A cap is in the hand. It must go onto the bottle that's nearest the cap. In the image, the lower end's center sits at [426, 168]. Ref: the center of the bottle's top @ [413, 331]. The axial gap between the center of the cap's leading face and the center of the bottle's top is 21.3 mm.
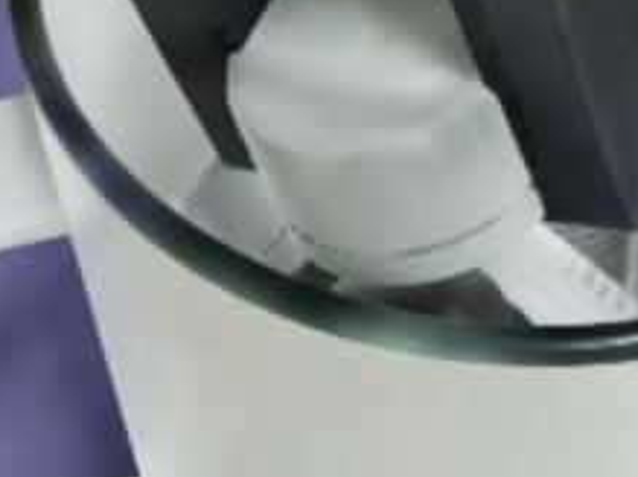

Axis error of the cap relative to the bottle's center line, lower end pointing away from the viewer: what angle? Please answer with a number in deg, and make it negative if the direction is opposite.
-5

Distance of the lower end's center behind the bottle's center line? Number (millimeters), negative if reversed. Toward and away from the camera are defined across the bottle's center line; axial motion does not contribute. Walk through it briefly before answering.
Lower end at [426, 168], bottle at [413, 331]
Gap along the axis ≈ 21.3 mm
Pushed straight on, it lands at [436, 334]
Its miss has a component of 4.0 px toward the viewer
Scale that way ≈ 10.53 px/mm
Offset = 4.0 / 10.53 = 0.4 mm
So: -0.4

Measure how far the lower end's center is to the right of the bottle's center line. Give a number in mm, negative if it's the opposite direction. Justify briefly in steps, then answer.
Lower end at [426, 168], bottle at [413, 331]
Gap along the axis ≈ 21.3 mm
Pushed straight on, it lands at [436, 334]
Its miss has a component of 22.3 px to the right
Scale that way ≈ 12.62 px/mm
Offset = 22.3 / 12.62 = 1.8 mm
So: 1.8
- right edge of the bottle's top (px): [514, 324]
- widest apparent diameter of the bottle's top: 203 px
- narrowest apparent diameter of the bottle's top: 168 px
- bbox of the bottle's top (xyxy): [311, 249, 515, 419]
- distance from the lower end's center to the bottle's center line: 1.8 mm
